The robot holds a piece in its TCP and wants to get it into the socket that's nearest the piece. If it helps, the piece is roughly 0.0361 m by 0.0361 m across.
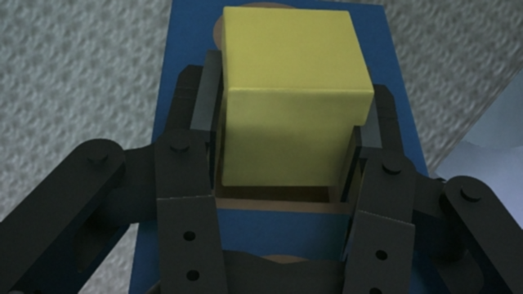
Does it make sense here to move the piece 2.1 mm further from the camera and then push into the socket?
No. That move goes the wrong way. Twist the piece 3° clockwise, as seen from its rear end. Shift the piece 2.1 mm nearer to the camera. Then slide it straight in.
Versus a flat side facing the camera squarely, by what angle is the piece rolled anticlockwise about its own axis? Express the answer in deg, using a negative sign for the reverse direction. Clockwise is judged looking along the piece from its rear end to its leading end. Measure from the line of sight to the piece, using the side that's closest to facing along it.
12
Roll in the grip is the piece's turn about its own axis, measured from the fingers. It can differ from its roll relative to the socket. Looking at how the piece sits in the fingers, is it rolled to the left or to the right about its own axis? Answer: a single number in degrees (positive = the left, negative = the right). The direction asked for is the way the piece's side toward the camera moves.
-8
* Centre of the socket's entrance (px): (277, 152)
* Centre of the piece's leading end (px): (278, 141)
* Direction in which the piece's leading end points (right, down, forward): [-0.09, 0.69, 0.72]
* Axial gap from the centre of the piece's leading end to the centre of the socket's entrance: 2.6 mm
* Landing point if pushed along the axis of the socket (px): (277, 147)
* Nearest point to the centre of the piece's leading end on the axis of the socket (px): (278, 147)
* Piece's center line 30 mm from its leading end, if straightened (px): (291, 66)
